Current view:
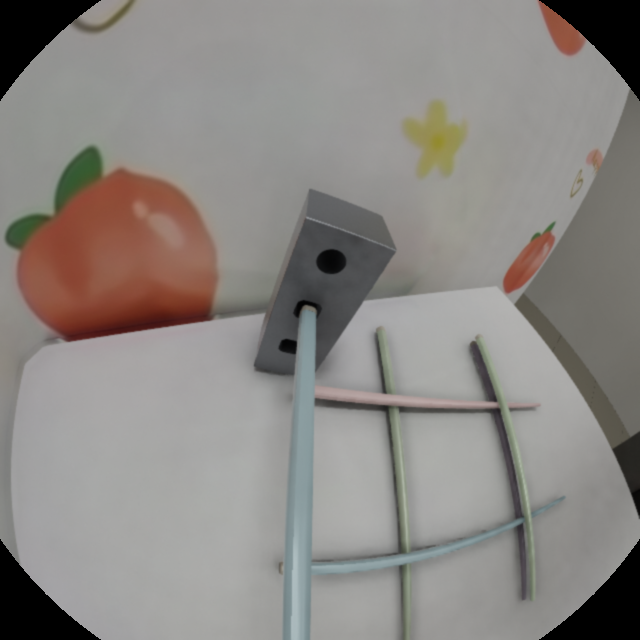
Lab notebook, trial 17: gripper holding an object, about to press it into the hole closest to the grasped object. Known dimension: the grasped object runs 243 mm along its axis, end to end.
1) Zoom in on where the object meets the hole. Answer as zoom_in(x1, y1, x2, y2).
zoom_in(240, 270, 350, 380)
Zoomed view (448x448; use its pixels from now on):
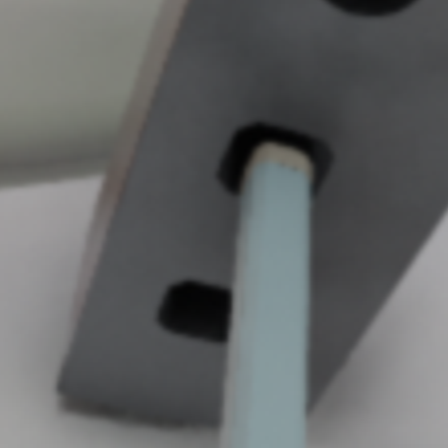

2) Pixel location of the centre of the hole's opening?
(274, 166)

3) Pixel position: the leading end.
(277, 166)

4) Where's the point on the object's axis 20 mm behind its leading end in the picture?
(271, 280)

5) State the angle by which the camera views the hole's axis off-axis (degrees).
44.7

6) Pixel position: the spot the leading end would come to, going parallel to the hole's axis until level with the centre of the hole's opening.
(279, 138)

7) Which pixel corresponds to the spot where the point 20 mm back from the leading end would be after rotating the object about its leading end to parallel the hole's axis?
(269, 304)

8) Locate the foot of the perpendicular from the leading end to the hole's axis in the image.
(273, 195)

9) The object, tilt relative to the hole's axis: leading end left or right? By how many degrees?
0.0°

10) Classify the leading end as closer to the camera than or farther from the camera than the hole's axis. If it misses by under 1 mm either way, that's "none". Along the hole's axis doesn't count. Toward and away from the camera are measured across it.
closer

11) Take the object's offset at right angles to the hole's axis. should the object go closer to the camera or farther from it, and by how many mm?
farther from the camera, 4.8 mm

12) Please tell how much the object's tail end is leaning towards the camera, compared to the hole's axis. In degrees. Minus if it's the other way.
10.0

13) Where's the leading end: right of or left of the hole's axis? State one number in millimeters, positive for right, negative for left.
0.3
